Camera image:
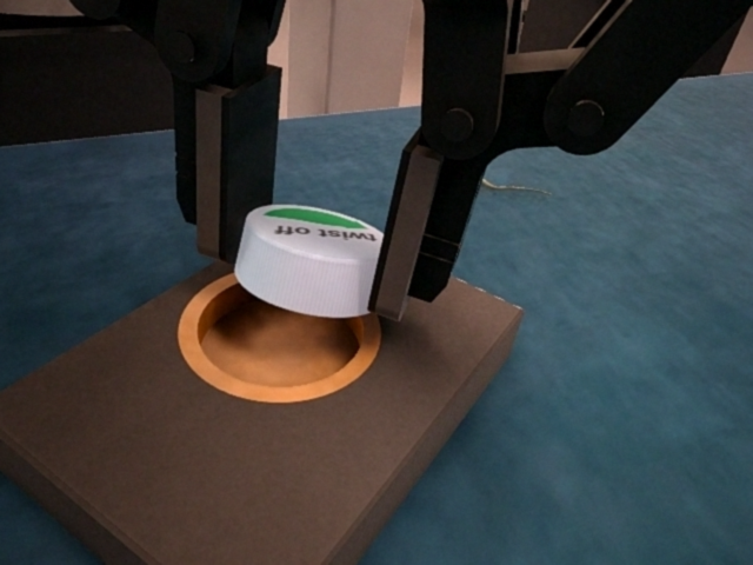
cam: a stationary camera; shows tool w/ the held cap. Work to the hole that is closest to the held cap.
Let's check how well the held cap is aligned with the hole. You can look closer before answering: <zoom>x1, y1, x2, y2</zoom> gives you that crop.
<zoom>100, 100, 500, 500</zoom>
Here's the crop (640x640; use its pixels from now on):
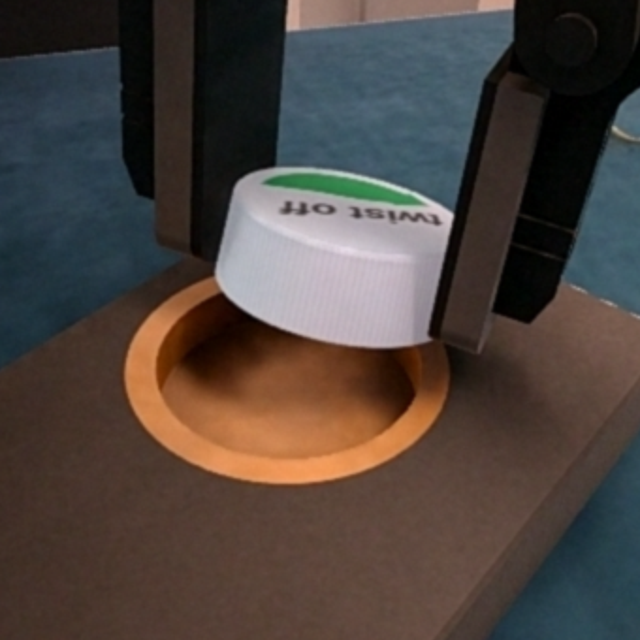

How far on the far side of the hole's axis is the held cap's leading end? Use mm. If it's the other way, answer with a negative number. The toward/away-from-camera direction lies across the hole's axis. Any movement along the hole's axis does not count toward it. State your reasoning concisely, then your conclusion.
Lower end at (336, 290), hole at (291, 360)
Gap along the axis ≈ 7.0 mm
Pushed straight in, it lands at (334, 329)
Its miss has a component of 32.4 px further from the camera
Scale that way ≈ 4.78 px/mm
Offset = 32.4 / 4.78 = 6.8 mm
=> +6.8

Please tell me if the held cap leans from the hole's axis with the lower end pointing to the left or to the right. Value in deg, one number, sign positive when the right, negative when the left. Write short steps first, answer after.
Lower end at (336, 290)
10 mm back along its center line: (351, 223)
If it were straight, that would be at (339, 231)
The difference has a component of 11.6 px to the right
At about 7.57 px/mm, that's 11.6 / 7.57 = 1.5 mm
Its top leans asin(1.5 / 10) = 9° that way, so its lower end points to the left
=> -9

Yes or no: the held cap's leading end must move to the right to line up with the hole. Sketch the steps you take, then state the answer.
Lower end at (336, 290), hole at (291, 360)
Gap along the axis ≈ 7.0 mm
Pushed straight in, it lands at (334, 329)
Its miss has a component of 41.8 px to the right
Scale that way ≈ 7.25 px/mm
Offset = 41.8 / 7.25 = 5.8 mm
=> no

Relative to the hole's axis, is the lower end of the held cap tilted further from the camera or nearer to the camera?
nearer

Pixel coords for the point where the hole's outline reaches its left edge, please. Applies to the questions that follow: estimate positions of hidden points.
(156, 356)

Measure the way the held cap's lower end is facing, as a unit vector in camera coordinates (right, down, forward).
[-0.24, 0.90, 0.37]

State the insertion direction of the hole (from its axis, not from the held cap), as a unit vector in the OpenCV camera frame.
[-0.11, 0.78, 0.61]
